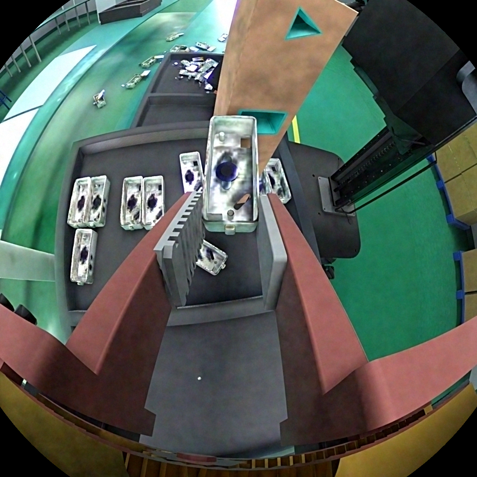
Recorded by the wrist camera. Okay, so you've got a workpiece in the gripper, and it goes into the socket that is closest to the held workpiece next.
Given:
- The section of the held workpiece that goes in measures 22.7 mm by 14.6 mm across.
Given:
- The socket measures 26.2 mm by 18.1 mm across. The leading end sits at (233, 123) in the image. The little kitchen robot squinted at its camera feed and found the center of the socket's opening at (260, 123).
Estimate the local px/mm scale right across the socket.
1.7
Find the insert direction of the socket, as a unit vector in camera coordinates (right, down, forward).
[-0.23, -0.95, 0.20]
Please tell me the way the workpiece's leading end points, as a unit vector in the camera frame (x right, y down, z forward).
[0.01, -0.98, 0.21]
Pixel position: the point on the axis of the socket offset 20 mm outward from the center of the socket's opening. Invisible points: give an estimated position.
(270, 148)
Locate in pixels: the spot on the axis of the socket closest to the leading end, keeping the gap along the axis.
(262, 128)
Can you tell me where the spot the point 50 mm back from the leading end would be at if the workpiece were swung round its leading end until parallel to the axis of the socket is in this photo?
(259, 207)
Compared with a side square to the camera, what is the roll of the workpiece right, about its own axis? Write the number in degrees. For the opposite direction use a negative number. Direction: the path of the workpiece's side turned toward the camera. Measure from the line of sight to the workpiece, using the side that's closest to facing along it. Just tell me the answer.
-1
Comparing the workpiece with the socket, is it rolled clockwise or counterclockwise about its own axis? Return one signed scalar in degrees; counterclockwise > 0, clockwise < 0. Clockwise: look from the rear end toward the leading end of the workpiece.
+10
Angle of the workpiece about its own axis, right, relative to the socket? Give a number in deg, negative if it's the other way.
-10
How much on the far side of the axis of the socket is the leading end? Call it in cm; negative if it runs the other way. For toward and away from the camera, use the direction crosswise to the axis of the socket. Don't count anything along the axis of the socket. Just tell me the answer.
-1.22
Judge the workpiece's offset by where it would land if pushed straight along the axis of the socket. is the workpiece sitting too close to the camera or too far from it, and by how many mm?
too close to the camera, 12.2 mm
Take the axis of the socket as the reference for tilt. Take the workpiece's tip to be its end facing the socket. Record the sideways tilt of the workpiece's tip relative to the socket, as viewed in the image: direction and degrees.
Right, 14°
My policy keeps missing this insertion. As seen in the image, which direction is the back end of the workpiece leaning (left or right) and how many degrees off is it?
Left, 14 degrees
